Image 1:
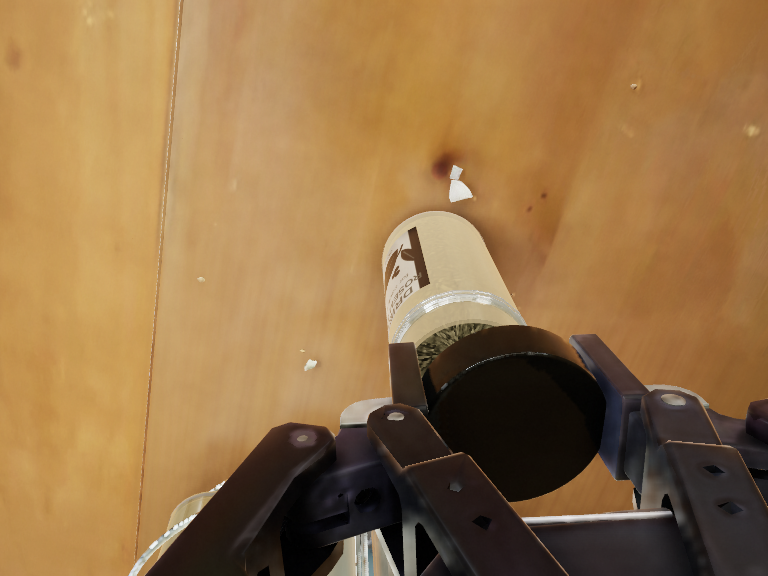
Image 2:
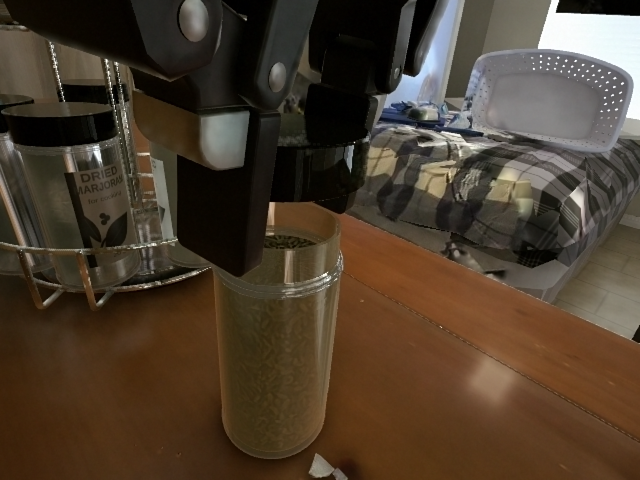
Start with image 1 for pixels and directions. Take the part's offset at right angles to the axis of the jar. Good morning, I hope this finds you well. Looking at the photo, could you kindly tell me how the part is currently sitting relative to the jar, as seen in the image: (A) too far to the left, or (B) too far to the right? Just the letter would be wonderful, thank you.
B
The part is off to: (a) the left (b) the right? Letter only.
b
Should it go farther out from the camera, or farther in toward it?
Farther out from the camera, 3.8 mm.
